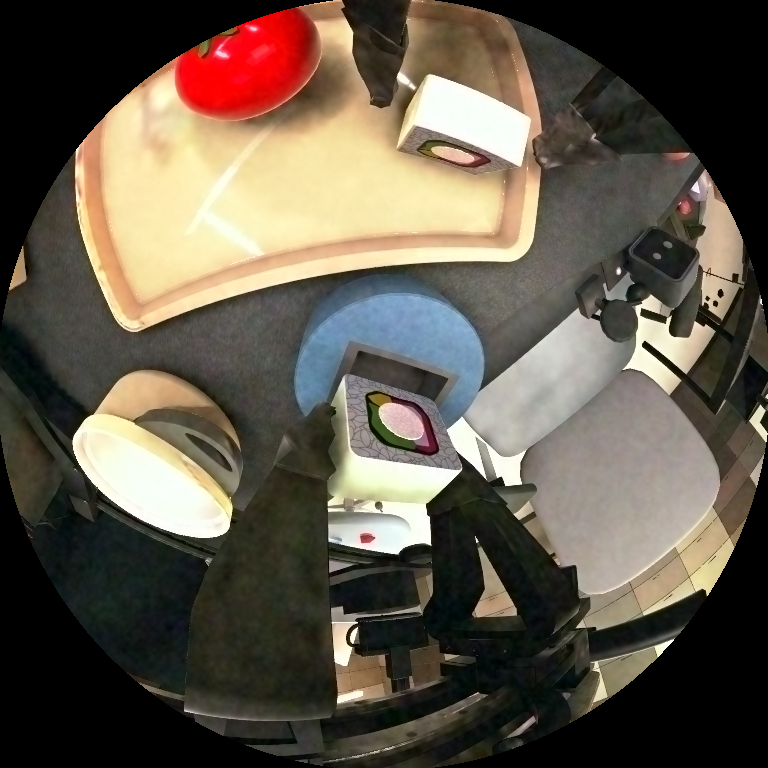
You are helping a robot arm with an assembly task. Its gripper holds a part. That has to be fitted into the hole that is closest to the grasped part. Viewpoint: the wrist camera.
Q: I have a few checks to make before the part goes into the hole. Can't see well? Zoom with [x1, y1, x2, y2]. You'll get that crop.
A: [250, 330, 500, 580]
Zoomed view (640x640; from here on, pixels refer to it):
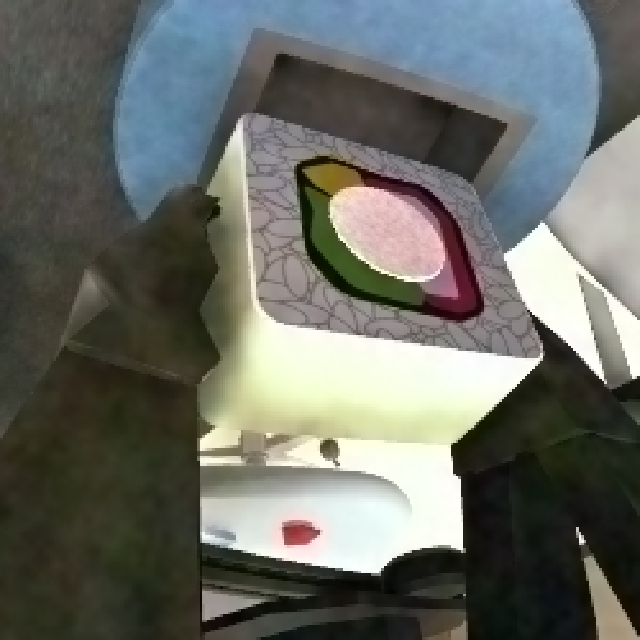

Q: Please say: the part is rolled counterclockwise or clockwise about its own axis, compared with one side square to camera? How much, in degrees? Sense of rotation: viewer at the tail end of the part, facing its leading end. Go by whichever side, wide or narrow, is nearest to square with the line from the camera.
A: 34 degrees clockwise

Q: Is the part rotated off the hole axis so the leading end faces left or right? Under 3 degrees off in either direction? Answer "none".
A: none

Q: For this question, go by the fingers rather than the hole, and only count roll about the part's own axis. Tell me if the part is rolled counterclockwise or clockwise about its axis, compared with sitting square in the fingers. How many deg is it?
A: 5 degrees counterclockwise

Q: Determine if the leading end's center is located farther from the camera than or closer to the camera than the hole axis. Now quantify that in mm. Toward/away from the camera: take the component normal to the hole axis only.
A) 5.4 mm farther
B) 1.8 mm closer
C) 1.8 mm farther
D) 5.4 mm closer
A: D

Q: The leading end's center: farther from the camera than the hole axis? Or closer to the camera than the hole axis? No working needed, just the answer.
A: Closer

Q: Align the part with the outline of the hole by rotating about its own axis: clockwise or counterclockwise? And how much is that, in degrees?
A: 2 degrees counterclockwise

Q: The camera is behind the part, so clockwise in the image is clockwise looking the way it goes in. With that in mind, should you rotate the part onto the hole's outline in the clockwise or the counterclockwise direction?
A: Rotate it in the counterclockwise direction.

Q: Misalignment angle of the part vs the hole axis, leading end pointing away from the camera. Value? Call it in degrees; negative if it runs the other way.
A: 0

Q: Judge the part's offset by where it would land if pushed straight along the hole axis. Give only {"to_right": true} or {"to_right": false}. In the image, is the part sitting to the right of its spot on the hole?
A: {"to_right": false}
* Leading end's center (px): (331,197)
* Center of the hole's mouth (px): (369,152)
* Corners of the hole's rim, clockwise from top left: (279,50), (511,121), (439,231), (224,184)
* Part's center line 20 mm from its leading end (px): (353,299)
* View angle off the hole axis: 39 degrees
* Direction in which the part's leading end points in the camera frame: [-0.15, -0.59, 0.79]
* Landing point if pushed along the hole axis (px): (319,138)
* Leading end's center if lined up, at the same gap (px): (386,210)
